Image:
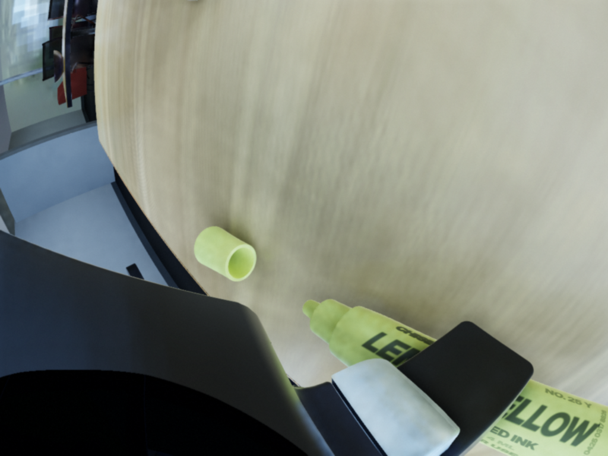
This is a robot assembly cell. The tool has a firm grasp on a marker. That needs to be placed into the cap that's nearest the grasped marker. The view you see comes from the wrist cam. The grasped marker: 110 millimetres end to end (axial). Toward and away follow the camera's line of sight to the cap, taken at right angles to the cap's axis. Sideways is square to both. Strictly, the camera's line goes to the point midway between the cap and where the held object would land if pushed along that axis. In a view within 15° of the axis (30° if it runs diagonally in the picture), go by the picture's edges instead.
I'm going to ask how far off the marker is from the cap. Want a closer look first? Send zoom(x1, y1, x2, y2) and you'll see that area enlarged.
zoom(180, 160, 400, 380)
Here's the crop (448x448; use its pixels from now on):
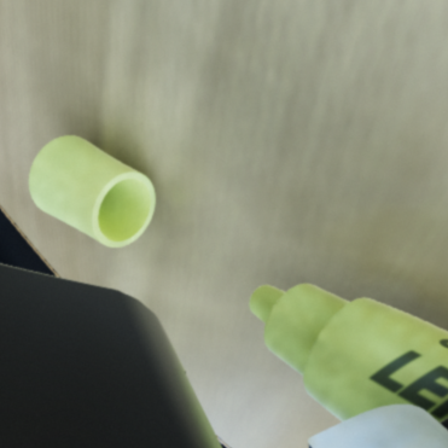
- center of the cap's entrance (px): [125, 210]
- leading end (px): [252, 293]
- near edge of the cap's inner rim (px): [104, 197]
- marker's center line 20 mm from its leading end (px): [347, 351]
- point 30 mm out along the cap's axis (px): [242, 273]
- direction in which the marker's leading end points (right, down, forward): [-0.66, -0.23, 0.71]
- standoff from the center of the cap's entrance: 32.3 mm
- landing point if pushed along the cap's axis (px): [126, 223]
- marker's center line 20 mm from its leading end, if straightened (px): [359, 346]

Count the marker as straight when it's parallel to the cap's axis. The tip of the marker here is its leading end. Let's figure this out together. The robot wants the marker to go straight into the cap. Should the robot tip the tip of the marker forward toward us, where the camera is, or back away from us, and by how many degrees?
Forward toward us, 9 degrees.

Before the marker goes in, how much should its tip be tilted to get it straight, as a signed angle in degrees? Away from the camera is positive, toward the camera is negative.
-9°

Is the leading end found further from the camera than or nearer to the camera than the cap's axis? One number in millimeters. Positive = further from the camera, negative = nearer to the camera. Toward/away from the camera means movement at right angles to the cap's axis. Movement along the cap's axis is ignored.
2.1
